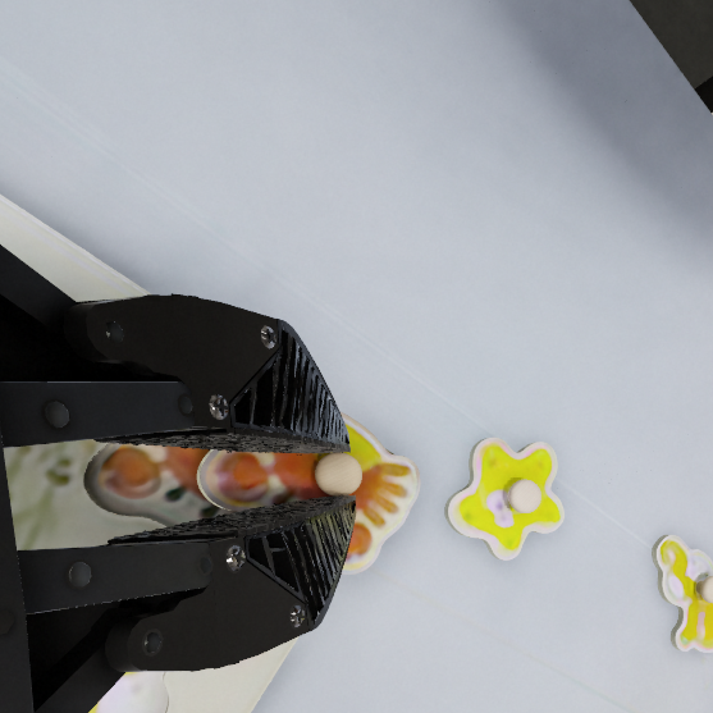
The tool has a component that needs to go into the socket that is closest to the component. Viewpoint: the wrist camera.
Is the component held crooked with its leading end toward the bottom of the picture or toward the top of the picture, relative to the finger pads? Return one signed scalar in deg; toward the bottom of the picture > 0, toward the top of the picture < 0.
0

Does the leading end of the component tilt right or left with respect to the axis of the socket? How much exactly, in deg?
7° left

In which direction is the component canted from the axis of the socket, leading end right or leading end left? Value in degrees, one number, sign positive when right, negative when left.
-7

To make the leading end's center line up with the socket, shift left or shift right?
left
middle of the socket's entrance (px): (221, 480)
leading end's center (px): (317, 479)
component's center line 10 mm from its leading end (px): (329, 478)
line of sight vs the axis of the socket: 6°

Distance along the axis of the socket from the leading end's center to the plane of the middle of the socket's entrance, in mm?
Hard to tell when looking along the axis: probably 1 to 25 mm. A side view would settle it.
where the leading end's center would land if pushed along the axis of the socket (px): (309, 479)
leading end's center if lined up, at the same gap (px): (226, 479)
